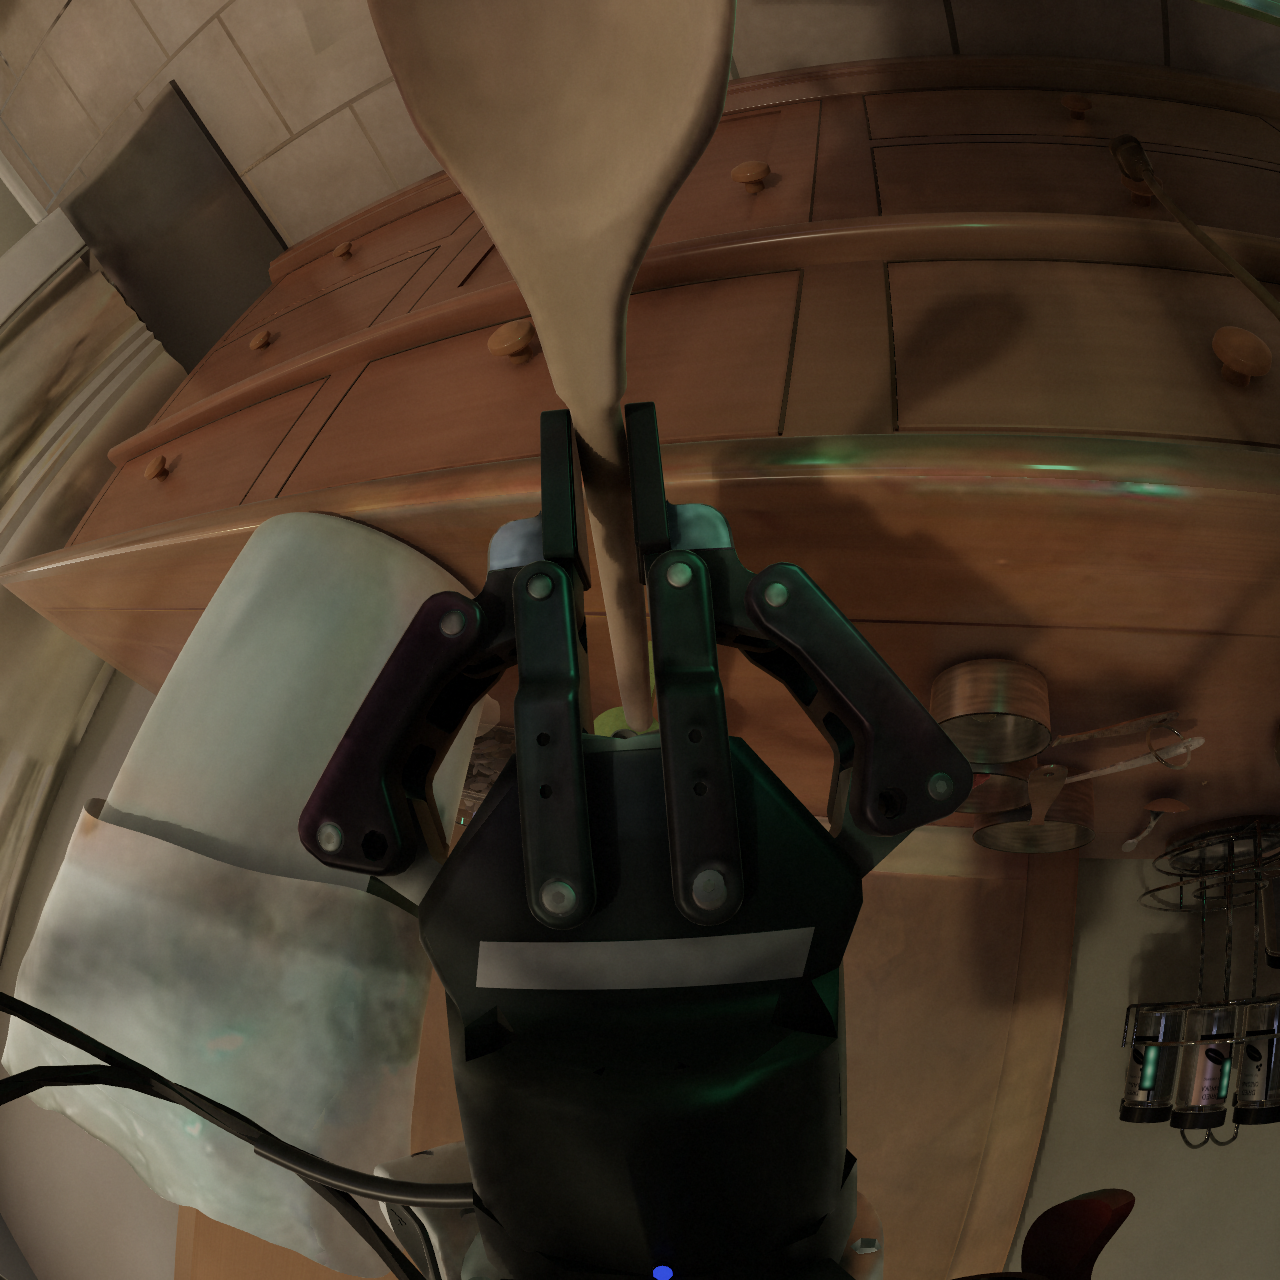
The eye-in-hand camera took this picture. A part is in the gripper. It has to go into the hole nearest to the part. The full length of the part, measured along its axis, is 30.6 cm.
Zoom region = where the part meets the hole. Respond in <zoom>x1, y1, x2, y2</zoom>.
<zoom>580, 690, 680, 790</zoom>
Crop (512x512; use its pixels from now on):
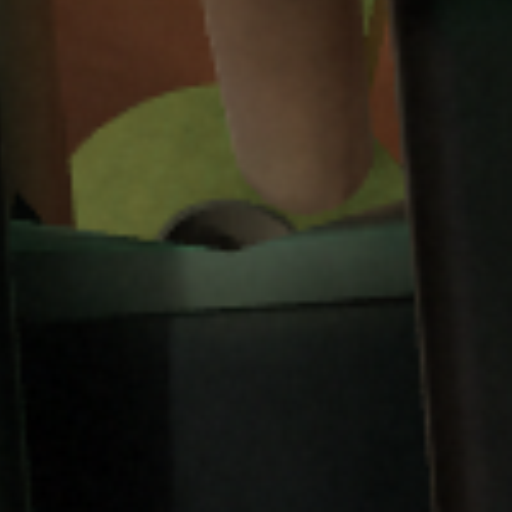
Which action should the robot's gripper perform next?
Swing the part's rear end 4.2 deg to the right, pivoting on its leading end. Move the part 0.67 cm to the left and 0.64 cm nearer to the camera. Then push it straight in.
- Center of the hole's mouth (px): (231, 269)
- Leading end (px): (306, 163)
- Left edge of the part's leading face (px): (245, 164)
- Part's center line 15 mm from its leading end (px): (296, 101)
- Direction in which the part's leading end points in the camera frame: [0.06, 0.46, 0.88]
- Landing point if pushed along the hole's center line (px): (305, 203)
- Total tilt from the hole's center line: 4.2 deg
